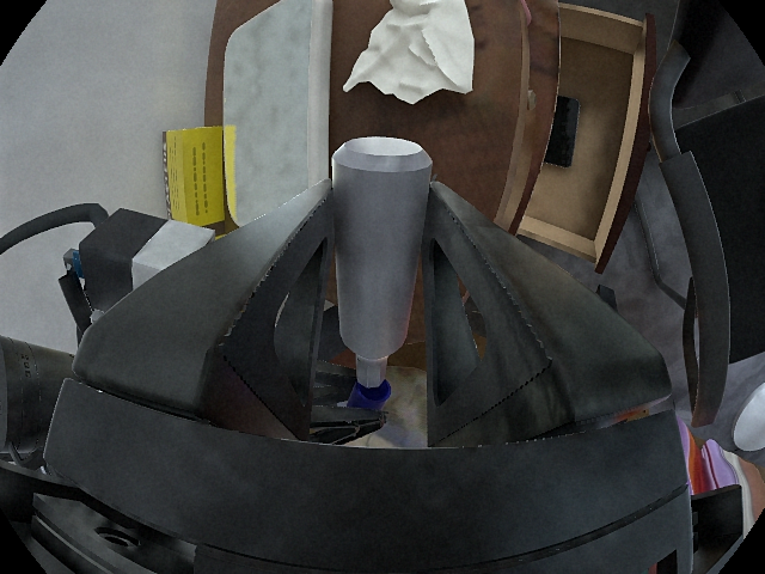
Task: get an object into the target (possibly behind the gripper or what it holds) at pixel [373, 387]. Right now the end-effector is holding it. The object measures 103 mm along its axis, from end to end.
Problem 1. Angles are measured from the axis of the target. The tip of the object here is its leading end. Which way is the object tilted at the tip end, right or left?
Right
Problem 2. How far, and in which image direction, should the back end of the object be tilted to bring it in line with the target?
12° to the right
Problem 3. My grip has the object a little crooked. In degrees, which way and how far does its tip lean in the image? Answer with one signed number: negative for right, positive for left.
-12°
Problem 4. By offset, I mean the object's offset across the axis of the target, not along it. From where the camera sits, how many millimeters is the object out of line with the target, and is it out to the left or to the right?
3.7 mm, to the left
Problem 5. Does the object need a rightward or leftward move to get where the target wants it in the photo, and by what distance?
Rightward, 3.7 mm
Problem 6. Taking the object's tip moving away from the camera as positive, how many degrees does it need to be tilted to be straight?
-10°
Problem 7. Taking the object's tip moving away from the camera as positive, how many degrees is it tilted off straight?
10°
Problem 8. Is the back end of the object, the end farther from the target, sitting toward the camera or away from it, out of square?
Toward the camera
